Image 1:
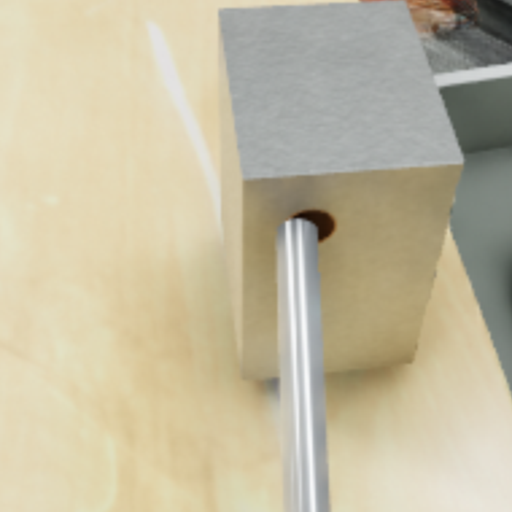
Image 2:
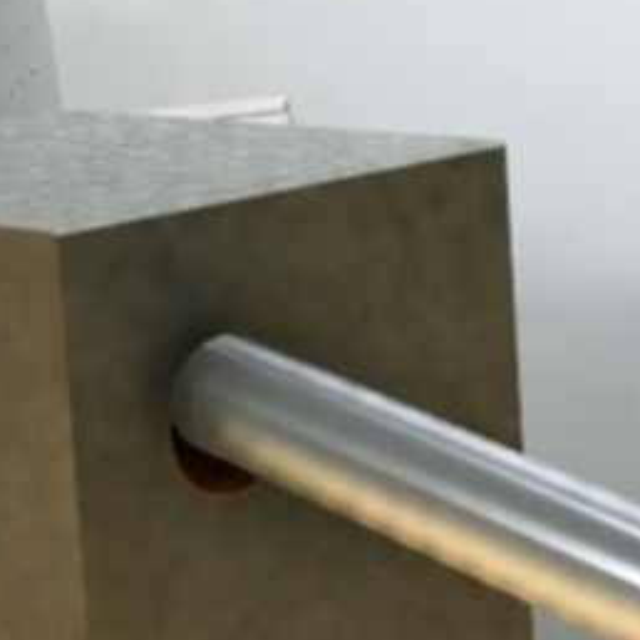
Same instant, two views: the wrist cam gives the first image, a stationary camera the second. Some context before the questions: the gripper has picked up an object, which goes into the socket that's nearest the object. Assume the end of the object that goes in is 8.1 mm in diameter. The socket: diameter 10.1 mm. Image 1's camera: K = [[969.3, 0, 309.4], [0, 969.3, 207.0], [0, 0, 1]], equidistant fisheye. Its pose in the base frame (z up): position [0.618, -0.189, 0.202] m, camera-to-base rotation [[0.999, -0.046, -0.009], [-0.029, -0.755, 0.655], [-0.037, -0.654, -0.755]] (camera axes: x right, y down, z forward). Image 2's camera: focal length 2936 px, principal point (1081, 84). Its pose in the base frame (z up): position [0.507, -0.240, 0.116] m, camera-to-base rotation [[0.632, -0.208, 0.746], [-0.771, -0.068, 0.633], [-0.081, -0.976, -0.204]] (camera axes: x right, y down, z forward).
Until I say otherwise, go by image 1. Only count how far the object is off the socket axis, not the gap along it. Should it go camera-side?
No.

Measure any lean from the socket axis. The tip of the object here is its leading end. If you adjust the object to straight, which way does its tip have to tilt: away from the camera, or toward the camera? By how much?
Away from the camera, 8 degrees

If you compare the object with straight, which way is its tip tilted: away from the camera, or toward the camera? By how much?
Toward the camera, 8 degrees

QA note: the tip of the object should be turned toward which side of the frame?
Left
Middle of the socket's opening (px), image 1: (309, 227)
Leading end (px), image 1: (296, 228)
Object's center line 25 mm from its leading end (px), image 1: (300, 348)
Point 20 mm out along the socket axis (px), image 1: (326, 310)
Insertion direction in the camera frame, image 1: [-0.15, -0.74, 0.65]
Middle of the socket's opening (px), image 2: (229, 420)
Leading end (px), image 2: (216, 389)
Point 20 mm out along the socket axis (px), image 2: (440, 452)
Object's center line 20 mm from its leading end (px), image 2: (405, 473)
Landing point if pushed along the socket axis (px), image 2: (192, 385)
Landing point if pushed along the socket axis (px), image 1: (294, 218)
